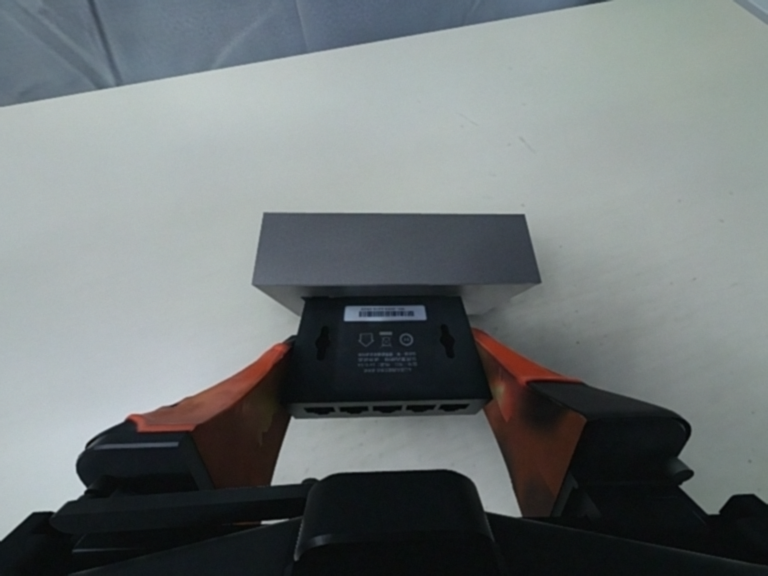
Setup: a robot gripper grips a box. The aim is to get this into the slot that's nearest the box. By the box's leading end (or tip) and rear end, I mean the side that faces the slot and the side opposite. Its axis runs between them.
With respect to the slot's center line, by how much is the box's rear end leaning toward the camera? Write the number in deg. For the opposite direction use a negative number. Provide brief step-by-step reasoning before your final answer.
If it were straight, the box would be seen about 77° from end-on
It's seen about 53° from end-on
Its rear end leans 77 - 53 = 24° toward the camera, so its leading end points away from the camera
So: 24
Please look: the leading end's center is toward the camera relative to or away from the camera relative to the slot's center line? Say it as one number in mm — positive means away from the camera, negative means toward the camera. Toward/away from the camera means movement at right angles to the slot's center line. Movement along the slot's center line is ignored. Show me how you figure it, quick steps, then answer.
Leading end at (383, 309), slot at (378, 301)
Gap along the axis ≈ 4.9 mm
Pushed straight in, it lands at (383, 301)
Its miss has a component of 0.1 px toward the camera
Scale that way ≈ 0.46 px/mm
Offset = 0.1 / 0.46 = 0.2 mm
So: -0.2
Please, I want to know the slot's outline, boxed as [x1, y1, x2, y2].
[299, 295, 456, 307]
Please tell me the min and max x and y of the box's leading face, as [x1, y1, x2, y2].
[306, 296, 460, 322]
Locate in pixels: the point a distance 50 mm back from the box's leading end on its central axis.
(387, 404)
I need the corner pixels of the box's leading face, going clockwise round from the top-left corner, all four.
(306, 297), (460, 296), (451, 320), (314, 322)
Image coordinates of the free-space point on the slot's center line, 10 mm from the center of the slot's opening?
(379, 319)
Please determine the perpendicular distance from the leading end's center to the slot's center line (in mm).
2.8 mm
